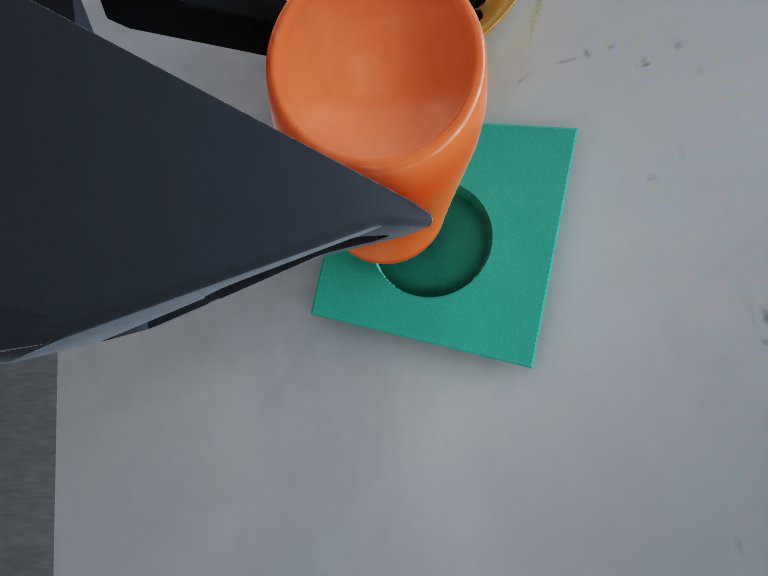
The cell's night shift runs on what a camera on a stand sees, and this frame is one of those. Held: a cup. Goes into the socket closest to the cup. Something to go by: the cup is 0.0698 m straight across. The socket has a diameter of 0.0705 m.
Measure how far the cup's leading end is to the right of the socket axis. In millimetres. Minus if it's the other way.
-19.5
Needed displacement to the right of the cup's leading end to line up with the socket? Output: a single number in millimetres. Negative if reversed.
19.5
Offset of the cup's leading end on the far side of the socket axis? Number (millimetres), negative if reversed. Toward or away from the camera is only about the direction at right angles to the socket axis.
24.1
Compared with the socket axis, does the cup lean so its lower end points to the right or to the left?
Left
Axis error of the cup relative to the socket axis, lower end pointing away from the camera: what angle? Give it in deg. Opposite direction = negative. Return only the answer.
6
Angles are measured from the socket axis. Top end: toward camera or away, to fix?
away
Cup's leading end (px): (385, 204)
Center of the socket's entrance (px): (428, 237)
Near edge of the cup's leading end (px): (399, 262)
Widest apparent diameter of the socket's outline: 123 px
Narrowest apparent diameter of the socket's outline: 116 px
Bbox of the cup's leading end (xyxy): [326, 144, 445, 264]
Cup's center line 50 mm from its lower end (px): (381, 155)
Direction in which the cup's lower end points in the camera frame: [0.03, 0.01, 1.00]
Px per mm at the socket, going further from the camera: 1.6
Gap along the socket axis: 8.0 mm
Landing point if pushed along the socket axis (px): (387, 209)
